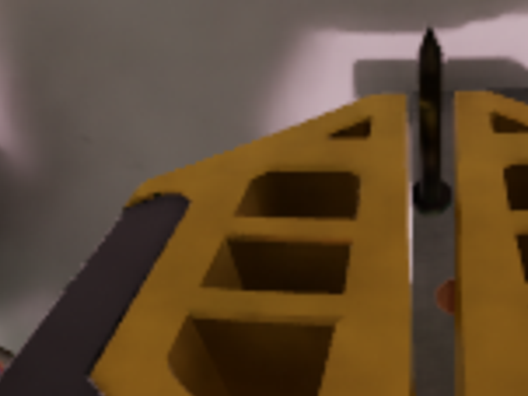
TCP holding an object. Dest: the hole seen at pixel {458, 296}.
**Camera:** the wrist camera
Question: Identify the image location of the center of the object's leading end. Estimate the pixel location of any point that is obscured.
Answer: (430, 199)
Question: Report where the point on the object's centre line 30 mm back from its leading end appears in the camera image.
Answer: (429, 56)
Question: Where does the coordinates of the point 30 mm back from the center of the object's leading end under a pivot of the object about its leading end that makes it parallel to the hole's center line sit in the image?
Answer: (428, 35)
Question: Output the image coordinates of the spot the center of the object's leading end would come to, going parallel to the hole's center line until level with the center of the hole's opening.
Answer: (431, 279)
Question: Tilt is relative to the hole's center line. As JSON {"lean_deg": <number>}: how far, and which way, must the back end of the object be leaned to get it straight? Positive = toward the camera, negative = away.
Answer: {"lean_deg": -7}
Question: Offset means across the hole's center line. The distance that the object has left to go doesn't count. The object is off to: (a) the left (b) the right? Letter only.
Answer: a
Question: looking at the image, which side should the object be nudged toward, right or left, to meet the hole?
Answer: right
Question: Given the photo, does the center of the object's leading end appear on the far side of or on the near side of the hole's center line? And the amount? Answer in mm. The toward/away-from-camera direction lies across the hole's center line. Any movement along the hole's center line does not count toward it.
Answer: far side, 3.4 mm
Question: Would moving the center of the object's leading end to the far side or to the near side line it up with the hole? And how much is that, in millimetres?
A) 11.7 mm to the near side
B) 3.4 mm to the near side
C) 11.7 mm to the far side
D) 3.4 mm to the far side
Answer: B
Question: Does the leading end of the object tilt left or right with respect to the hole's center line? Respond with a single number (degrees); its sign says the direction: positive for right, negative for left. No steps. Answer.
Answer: 0
